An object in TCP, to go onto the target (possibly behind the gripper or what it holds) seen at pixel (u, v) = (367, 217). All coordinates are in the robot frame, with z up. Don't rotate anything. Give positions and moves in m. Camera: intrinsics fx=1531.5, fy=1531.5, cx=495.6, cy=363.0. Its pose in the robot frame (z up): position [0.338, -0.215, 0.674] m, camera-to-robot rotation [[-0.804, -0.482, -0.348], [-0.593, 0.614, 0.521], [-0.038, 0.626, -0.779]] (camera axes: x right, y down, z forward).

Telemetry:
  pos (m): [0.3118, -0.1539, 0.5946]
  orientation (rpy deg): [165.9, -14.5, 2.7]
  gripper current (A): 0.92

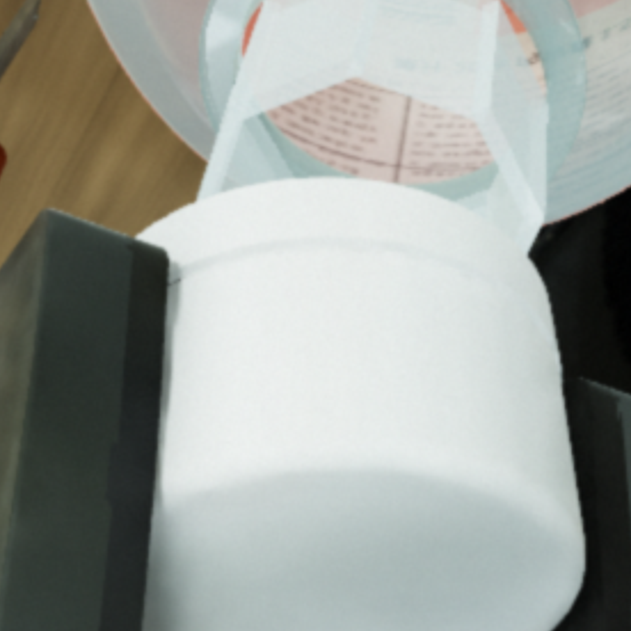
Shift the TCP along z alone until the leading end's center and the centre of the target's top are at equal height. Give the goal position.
[0.3118, -0.1539, 0.5819]
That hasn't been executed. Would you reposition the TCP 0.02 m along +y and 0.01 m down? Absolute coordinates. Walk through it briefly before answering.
Now at [0.3118, -0.1539, 0.5946]
Move by [0.0000, 0.0200, -0.0100]
x: 0.3118 + 0.0000 = 0.3118
y: -0.1539 + 0.0200 = -0.1339
z: 0.5946 - 0.0100 = 0.5846
=> [0.3118, -0.1339, 0.5846]
